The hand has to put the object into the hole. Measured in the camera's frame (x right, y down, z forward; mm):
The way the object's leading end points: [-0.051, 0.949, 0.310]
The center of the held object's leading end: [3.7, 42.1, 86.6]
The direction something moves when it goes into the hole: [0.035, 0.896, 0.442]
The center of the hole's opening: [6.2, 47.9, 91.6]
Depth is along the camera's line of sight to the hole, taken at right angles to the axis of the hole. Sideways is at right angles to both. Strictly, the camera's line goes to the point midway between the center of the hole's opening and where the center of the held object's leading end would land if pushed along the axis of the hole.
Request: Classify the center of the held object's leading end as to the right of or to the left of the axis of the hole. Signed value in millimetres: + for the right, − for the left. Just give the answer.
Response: -2.2
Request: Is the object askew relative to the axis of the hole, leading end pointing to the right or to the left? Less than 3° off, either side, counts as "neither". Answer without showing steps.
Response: left
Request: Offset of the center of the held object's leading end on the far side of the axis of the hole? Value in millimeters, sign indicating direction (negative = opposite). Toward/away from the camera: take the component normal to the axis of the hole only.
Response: -2.0
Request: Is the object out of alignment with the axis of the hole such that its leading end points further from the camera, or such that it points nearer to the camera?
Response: nearer
